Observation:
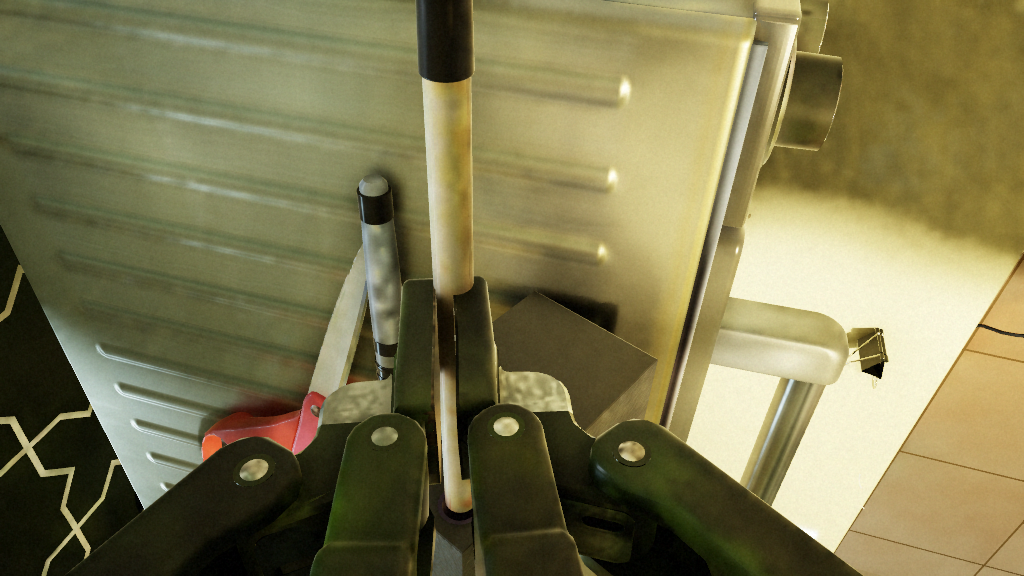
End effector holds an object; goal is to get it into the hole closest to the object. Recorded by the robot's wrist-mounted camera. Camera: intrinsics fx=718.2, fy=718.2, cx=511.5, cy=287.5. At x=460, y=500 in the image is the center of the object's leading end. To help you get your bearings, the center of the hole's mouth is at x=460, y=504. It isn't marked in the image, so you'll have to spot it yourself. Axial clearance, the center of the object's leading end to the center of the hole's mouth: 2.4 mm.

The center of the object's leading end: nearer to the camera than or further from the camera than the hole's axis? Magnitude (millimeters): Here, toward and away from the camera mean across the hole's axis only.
0 mm
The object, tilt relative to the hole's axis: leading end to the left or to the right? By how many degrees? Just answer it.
right, 1°
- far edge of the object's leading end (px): x=460, y=487
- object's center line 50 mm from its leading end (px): x=456, y=358
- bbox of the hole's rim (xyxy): [442, 489, 478, 520]
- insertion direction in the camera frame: [-0.04, 0.77, 0.63]
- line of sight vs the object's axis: 36°
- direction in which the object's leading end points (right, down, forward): [-0.02, 0.79, 0.61]
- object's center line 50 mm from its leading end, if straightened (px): x=458, y=363
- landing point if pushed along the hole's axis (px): x=460, y=505
